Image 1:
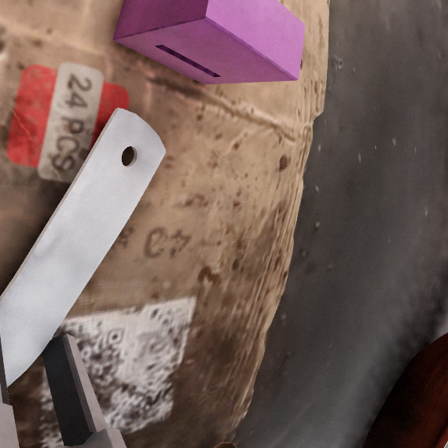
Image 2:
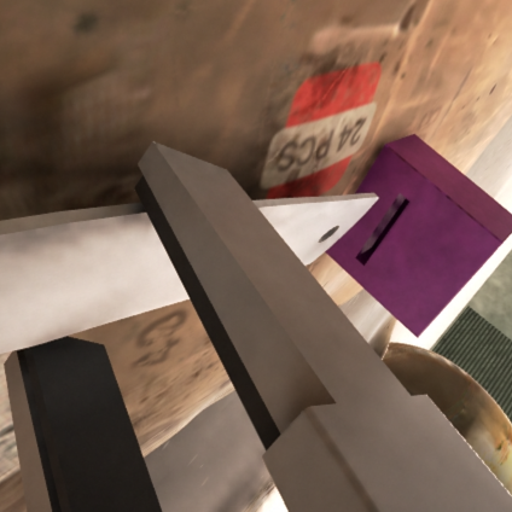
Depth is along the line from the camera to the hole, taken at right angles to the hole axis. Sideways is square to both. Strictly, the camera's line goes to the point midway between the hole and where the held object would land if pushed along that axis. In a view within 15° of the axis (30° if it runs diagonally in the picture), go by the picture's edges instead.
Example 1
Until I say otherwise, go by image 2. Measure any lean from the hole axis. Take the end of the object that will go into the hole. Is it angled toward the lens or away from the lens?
Away from the lens

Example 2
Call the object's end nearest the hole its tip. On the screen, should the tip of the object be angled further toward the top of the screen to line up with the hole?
Yes

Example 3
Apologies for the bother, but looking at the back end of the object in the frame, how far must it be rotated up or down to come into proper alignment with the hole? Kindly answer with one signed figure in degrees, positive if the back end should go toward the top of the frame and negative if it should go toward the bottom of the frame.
-7°

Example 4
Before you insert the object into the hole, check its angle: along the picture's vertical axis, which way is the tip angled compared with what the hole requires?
Down

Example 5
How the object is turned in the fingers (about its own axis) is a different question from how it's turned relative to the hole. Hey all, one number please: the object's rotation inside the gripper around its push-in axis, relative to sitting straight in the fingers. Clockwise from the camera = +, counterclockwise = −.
7°

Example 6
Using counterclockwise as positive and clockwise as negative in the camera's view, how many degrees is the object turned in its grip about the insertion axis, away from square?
-7°

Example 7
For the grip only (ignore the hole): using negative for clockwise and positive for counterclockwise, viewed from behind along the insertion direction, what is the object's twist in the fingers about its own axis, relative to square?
-7°

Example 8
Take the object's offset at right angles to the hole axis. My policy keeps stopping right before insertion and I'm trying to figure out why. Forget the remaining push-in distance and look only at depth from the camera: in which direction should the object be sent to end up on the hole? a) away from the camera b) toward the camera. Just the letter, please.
a

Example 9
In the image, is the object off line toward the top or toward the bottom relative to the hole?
Toward the top

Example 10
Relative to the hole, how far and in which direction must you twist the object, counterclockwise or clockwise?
Twist it 8° counterclockwise.
